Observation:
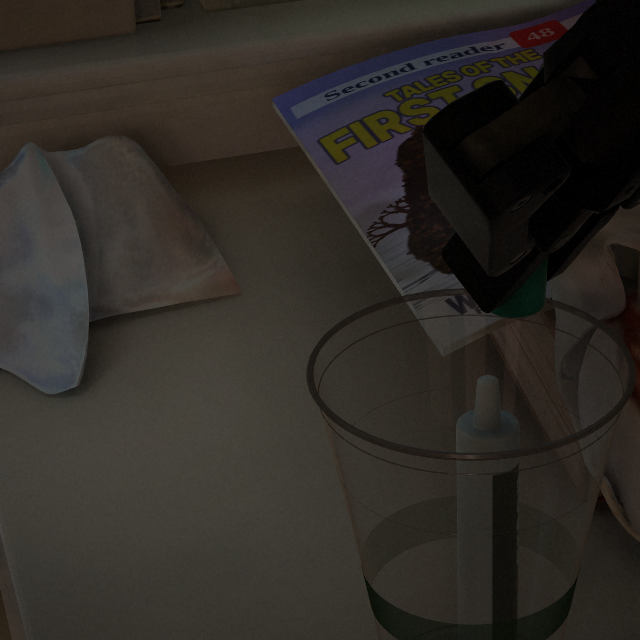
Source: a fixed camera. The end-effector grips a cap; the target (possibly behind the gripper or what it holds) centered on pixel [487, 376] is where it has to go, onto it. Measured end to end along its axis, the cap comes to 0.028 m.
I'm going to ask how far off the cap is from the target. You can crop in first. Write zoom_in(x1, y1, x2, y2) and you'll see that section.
zoom_in(440, 270, 600, 430)
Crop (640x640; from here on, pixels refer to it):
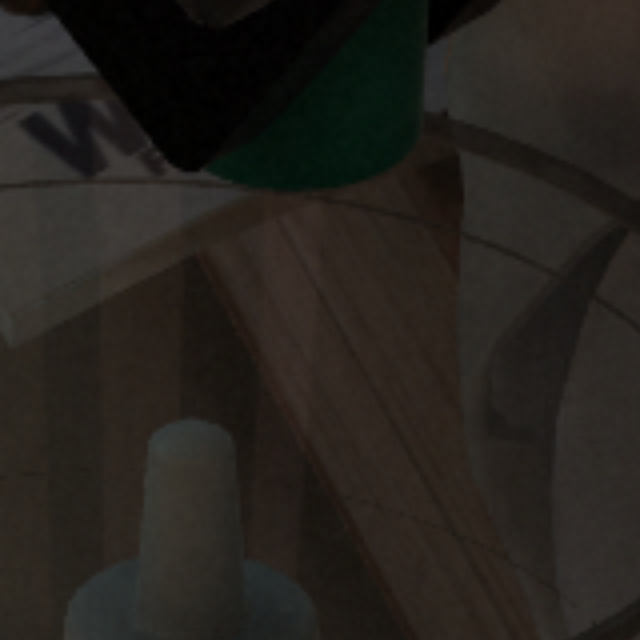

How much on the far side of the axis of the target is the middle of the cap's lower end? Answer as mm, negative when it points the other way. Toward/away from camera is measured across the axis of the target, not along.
-4

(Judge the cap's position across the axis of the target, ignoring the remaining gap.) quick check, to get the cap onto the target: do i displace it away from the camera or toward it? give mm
away from the camera, 4 mm

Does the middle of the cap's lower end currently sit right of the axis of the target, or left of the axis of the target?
right

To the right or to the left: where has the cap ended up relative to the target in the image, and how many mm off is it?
To the right, 7 mm

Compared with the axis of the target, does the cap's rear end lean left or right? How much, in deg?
left, 1°

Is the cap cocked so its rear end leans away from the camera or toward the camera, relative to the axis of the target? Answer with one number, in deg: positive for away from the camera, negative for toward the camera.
1
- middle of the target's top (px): [191, 425]
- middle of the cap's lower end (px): [297, 134]
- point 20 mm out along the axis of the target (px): [192, 177]
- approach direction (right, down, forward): [0.04, 0.87, 0.49]

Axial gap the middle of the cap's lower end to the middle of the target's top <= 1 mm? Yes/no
no
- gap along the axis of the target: 26 mm
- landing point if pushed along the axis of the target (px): [293, 454]
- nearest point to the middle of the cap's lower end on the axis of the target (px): [192, 107]
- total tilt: 2°
